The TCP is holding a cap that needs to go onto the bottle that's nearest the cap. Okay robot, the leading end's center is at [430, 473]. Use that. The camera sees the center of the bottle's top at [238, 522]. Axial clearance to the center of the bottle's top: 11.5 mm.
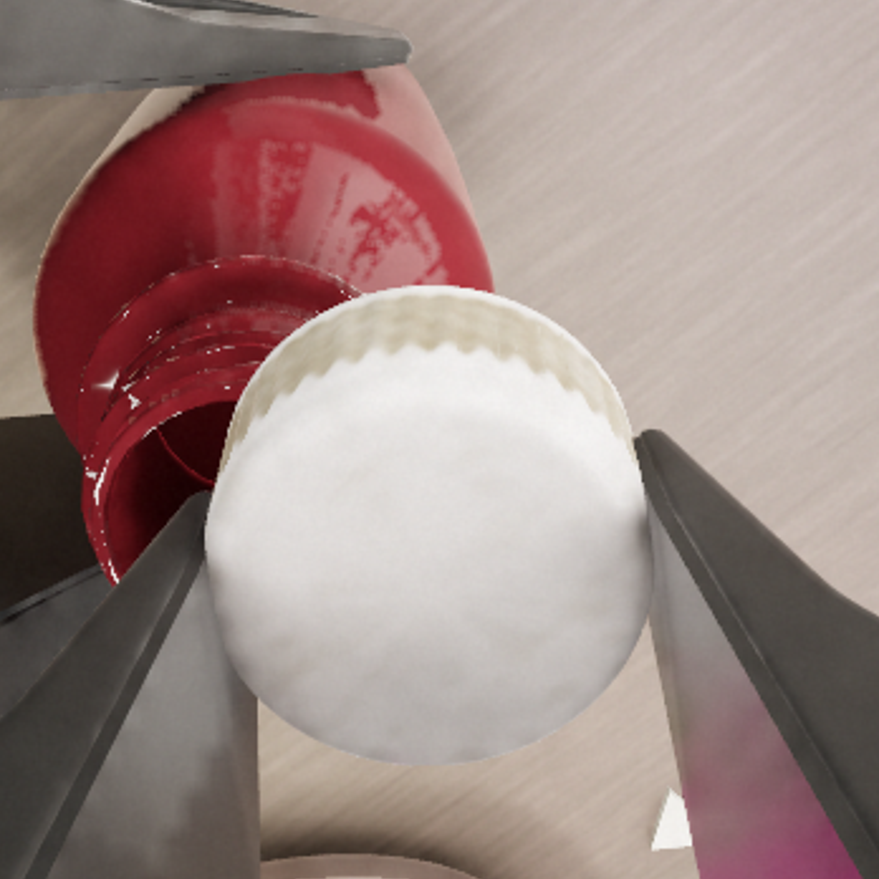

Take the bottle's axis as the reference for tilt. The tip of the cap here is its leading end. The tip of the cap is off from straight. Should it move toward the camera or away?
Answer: away

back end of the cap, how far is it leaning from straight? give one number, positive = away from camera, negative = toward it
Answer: +4°

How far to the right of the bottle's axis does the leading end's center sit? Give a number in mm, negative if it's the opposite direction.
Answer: 15

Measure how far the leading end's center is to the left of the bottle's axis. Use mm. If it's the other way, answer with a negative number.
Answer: -15

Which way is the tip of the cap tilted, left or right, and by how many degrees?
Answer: Right, 3 degrees

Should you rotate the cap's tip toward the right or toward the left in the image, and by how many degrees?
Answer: Toward the left, 3°

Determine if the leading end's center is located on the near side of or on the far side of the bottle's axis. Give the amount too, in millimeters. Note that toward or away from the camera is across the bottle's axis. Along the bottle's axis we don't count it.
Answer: 10 mm to the near side

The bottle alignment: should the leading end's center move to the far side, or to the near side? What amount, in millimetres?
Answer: 10 mm to the far side

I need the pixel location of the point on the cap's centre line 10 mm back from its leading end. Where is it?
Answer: [430, 547]

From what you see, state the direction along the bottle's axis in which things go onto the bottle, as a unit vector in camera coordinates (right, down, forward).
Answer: [-0.09, -0.27, 0.96]

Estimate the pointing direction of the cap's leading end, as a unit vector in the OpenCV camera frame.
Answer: [-0.03, -0.34, 0.94]

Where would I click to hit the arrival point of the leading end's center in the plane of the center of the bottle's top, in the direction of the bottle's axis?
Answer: [422, 412]
